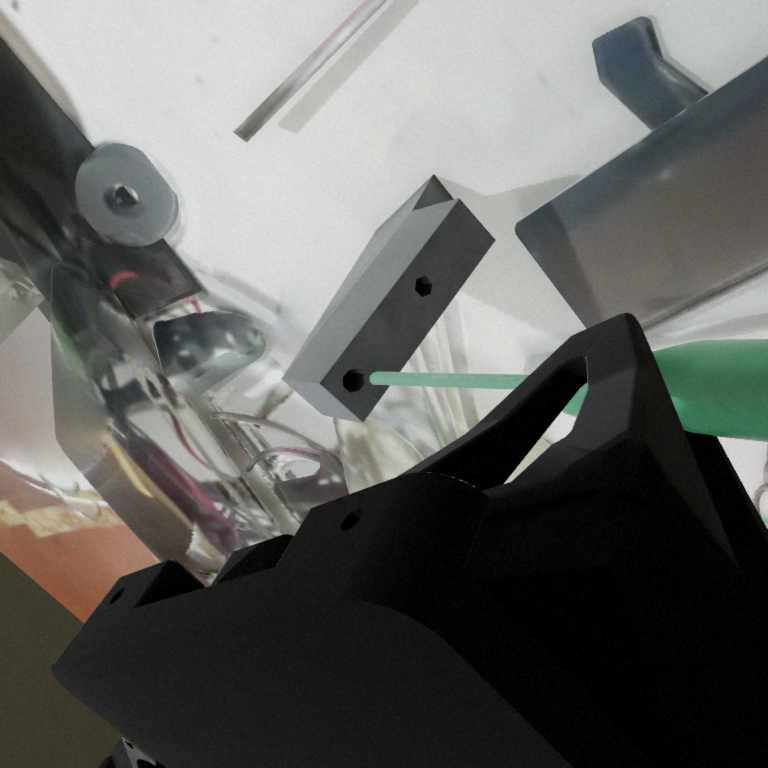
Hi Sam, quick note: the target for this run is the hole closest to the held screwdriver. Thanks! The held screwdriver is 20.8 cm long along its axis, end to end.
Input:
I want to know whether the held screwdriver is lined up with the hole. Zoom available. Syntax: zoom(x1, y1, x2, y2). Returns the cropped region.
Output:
zoom(340, 340, 440, 440)
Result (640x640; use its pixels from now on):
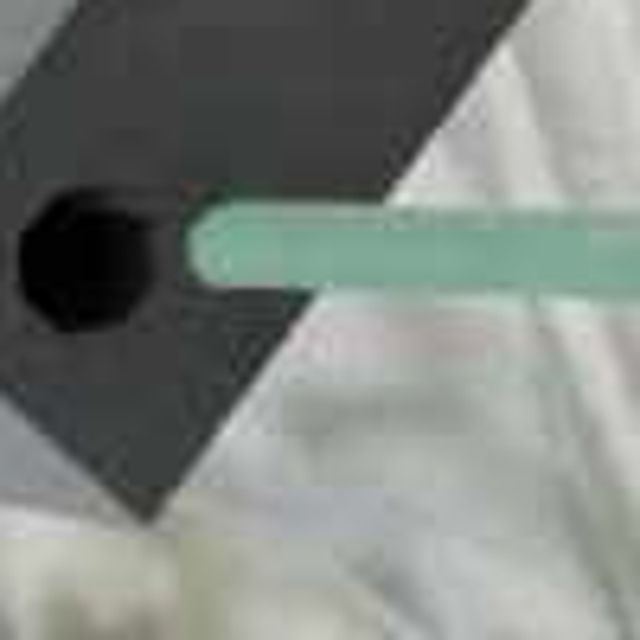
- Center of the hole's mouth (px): x=88, y=256
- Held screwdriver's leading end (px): x=226, y=242
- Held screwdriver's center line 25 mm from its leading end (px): x=388, y=249
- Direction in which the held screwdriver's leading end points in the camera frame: [-0.37, -0.02, 0.93]
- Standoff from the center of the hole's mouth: 16.9 mm
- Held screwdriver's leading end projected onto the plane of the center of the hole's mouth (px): x=98, y=231

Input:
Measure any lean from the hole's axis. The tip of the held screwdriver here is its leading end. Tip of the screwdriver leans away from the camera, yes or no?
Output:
Yes

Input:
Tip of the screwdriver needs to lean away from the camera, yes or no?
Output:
No
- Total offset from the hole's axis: 1.7 mm
